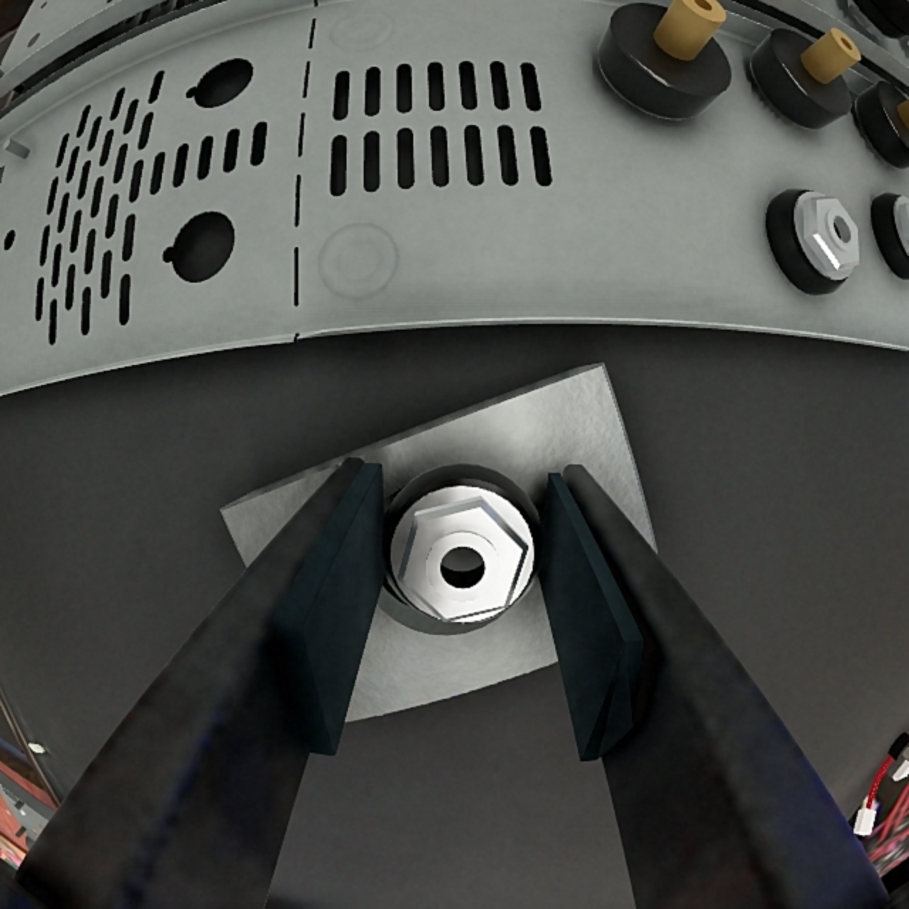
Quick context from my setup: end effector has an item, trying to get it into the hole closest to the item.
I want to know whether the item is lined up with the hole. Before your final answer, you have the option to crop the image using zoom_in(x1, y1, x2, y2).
zoom_in(250, 410, 670, 830)
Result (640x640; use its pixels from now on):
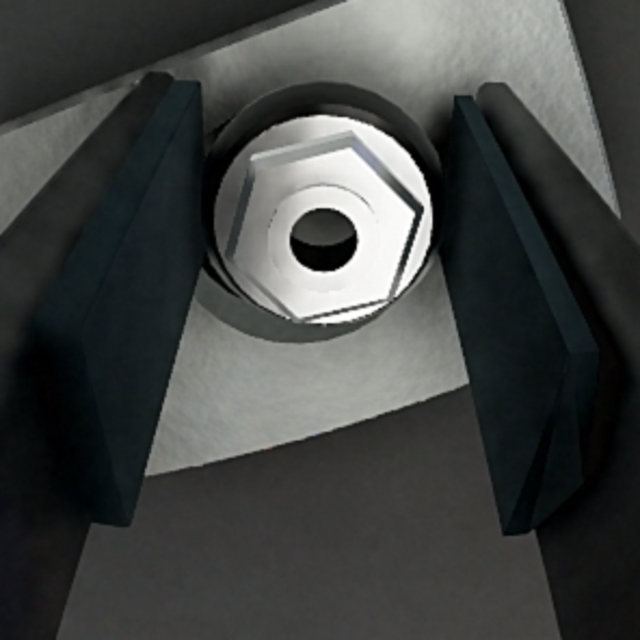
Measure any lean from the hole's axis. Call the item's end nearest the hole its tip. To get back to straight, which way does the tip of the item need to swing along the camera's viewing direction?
Toward the camera
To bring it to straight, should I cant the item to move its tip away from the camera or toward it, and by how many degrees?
Tip toward the camera, 4°
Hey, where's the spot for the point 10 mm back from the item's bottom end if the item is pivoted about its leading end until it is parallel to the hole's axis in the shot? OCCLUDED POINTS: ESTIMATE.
[325, 231]
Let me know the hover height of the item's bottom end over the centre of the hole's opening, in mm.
2
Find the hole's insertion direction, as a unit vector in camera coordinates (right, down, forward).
[-0.02, -0.14, 0.99]
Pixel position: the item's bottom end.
[322, 201]
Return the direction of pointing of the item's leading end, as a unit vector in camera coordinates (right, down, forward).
[0.00, -0.07, 1.00]
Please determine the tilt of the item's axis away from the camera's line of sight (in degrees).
15
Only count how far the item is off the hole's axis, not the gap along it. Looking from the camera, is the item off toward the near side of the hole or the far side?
Near side
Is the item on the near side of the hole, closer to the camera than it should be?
Yes
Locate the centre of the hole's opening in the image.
[296, 231]
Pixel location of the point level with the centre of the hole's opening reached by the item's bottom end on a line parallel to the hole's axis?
[321, 196]
